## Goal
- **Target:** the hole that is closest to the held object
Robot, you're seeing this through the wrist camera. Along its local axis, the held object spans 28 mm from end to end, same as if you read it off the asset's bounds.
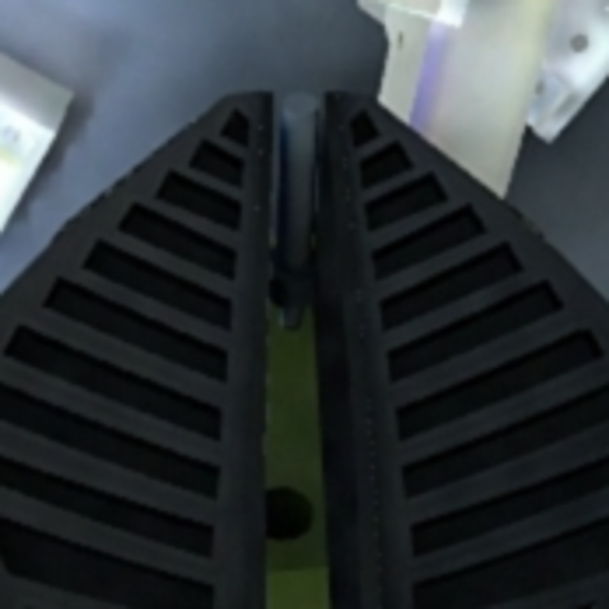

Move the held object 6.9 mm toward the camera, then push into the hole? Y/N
No. Swing the held object's rear end 6° away from the camera, pivoting on its leading end. Then make that move, and push it straight in.
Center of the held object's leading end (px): (290, 321)
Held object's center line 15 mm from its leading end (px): (296, 215)
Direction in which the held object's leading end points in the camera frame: [-0.02, 0.84, 0.54]
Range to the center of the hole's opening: 11.8 cm
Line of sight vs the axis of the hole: 37°
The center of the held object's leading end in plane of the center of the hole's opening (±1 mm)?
No
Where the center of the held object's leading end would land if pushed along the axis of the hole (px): (282, 469)
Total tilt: 6°
